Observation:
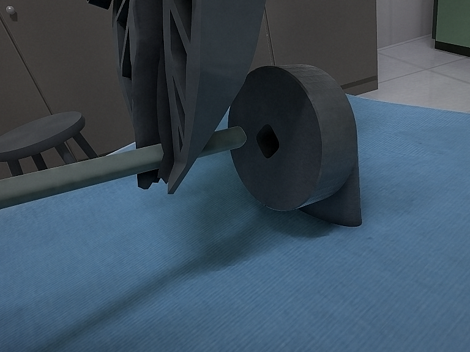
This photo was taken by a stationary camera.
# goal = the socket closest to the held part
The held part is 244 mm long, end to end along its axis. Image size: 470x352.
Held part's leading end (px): (241, 136)
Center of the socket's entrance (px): (267, 141)
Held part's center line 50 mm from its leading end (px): (107, 168)
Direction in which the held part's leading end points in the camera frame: [0.80, -0.25, 0.54]
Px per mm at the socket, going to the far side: 1.6
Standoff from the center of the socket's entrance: 13.6 mm
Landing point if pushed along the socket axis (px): (269, 131)
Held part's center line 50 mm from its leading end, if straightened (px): (105, 160)
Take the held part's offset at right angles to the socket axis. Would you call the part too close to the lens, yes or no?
Yes
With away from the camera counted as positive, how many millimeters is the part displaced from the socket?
-2.3 mm
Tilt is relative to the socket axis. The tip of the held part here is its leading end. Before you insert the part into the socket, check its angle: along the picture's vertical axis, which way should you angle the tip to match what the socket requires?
Down
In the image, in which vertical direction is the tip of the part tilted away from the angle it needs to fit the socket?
Up
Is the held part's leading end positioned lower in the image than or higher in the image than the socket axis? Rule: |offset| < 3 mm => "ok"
Higher
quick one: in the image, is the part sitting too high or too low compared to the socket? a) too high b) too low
a
